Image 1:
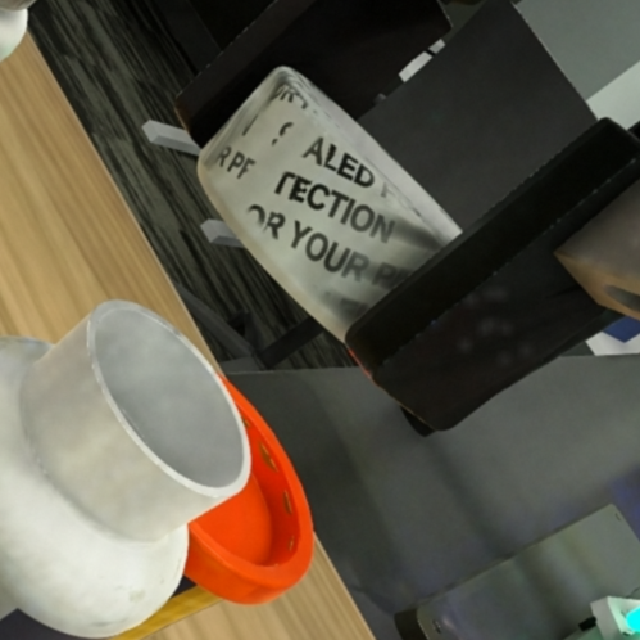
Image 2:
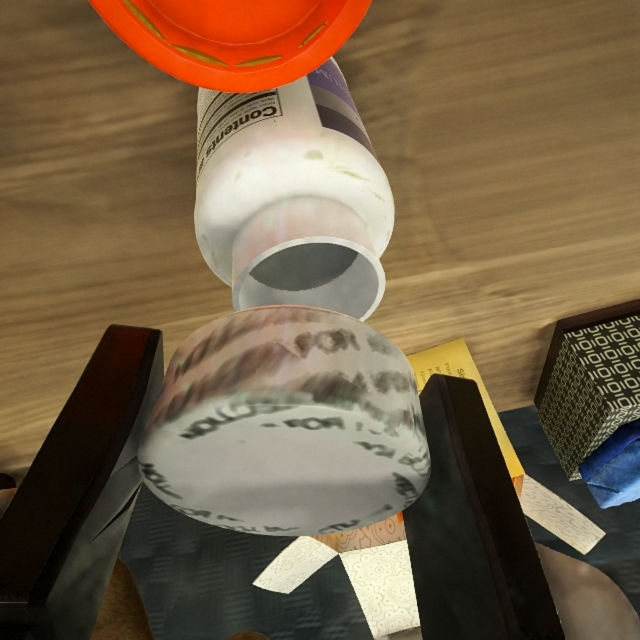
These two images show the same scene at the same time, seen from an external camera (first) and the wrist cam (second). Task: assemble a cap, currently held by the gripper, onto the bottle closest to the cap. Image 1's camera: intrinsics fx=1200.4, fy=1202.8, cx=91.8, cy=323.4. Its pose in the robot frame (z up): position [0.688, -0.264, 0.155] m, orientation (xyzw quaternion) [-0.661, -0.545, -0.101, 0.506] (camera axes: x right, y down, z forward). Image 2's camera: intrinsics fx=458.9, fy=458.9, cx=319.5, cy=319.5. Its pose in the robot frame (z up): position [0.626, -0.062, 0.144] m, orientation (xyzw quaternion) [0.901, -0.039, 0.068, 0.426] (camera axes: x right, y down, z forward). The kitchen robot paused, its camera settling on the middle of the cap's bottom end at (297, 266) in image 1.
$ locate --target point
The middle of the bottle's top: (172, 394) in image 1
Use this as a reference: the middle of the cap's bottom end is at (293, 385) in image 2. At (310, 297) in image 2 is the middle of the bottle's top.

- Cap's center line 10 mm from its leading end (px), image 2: (290, 441)
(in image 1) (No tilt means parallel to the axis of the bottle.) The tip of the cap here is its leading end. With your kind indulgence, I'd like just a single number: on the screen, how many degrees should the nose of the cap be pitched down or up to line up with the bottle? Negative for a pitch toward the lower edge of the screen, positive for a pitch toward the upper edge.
+7°
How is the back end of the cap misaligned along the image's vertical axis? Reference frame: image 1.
Tilted up
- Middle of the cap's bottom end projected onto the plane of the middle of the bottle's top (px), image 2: (279, 286)
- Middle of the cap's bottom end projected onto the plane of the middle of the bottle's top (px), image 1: (173, 361)
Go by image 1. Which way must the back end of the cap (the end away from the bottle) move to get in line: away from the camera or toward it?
Toward it
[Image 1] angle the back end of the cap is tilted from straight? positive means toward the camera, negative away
-9°
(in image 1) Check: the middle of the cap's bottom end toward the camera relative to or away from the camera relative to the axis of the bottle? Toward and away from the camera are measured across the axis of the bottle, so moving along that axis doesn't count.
Away
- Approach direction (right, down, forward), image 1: [-0.68, 0.56, 0.47]
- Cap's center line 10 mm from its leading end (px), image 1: (353, 211)
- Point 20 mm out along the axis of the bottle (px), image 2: (326, 381)
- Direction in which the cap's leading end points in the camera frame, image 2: [0.02, -0.71, 0.71]
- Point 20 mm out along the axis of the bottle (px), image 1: (285, 310)
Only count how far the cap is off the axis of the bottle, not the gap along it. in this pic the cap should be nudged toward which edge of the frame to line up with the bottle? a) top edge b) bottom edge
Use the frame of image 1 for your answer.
b
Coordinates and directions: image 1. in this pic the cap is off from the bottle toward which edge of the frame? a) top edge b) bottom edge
a
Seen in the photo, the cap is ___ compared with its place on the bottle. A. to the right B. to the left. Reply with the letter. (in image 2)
B
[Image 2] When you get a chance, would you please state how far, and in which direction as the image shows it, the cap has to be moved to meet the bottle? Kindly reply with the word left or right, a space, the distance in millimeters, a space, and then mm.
right 5.5 mm
